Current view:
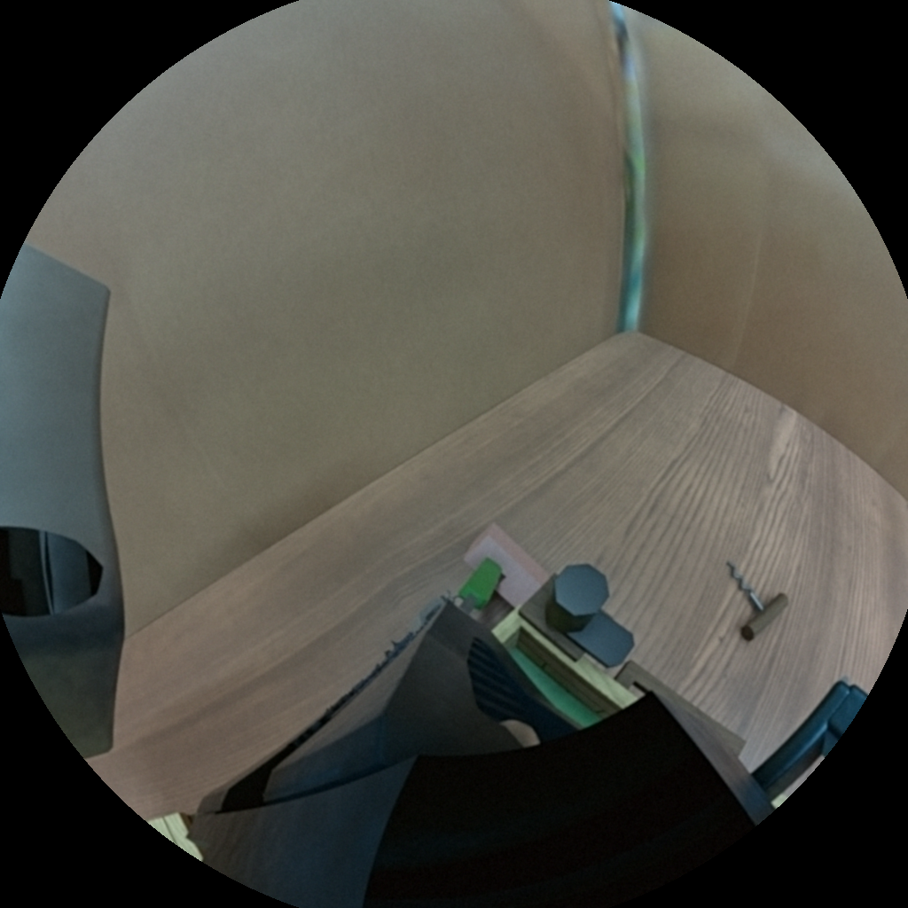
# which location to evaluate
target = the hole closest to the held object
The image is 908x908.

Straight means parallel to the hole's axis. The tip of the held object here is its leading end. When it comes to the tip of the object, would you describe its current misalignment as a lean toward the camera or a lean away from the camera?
Away
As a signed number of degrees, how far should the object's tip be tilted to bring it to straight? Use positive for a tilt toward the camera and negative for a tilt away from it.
+3°
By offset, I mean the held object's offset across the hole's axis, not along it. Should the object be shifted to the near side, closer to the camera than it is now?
No
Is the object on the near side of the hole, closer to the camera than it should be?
Yes
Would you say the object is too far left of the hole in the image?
Yes
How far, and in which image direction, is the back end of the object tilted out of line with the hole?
4° to the left
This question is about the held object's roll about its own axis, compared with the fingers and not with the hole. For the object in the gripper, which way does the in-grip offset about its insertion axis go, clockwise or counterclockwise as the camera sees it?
counterclockwise
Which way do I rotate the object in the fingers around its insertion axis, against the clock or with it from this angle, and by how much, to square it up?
With the clock, 7°
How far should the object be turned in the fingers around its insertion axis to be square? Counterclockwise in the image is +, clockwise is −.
-7°
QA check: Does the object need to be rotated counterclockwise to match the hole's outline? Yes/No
No
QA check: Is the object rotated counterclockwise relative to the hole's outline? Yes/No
Yes
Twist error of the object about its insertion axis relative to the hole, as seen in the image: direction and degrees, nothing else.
counterclockwise 7°
